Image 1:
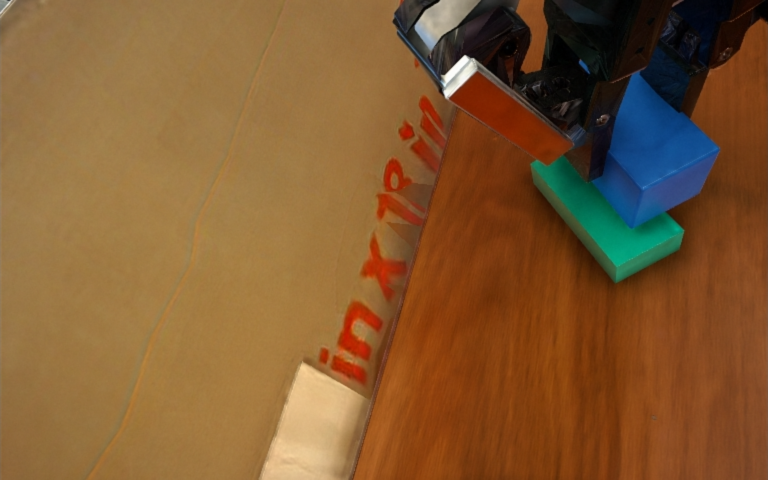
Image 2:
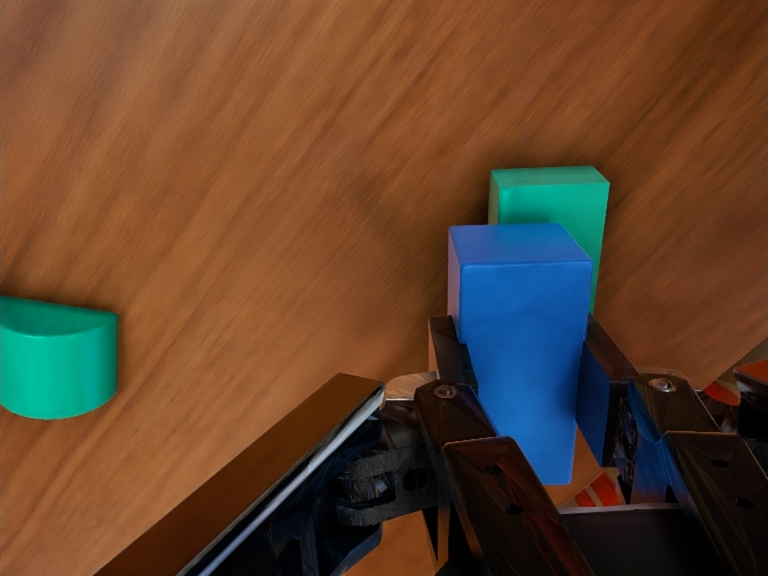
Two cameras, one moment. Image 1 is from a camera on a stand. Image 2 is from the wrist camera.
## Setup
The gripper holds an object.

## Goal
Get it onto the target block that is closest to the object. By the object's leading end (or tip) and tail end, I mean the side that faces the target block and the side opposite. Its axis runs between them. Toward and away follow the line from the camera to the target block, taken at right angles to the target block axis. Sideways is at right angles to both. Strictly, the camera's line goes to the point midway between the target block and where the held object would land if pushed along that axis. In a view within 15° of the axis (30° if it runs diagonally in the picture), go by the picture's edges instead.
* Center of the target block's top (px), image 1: [600, 194]
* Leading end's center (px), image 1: [617, 157]
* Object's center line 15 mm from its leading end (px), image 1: [621, 135]
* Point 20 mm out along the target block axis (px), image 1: [601, 163]
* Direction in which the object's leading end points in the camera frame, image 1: [0.27, 0.42, 0.86]
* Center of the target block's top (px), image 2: [545, 290]
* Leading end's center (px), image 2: [499, 328]
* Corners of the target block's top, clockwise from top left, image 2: [498, 186], [610, 181], [585, 379], [489, 383]
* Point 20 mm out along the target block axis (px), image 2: [564, 328]
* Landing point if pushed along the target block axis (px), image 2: [496, 318]
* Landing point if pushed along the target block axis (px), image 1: [616, 165]

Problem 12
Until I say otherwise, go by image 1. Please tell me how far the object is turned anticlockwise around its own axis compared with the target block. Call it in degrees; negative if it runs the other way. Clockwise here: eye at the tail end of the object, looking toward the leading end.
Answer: -1

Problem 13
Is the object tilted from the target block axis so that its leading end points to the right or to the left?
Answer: Left

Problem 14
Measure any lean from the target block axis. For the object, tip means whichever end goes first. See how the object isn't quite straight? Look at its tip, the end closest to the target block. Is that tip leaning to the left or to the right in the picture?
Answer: Left

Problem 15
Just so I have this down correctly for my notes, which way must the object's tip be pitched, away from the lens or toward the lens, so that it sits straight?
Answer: Toward

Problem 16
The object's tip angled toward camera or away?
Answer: away

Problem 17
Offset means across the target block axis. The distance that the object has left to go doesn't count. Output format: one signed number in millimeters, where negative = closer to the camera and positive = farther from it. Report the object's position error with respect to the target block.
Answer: 14

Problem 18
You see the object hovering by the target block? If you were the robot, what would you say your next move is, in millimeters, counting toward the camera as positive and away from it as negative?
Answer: +14 mm
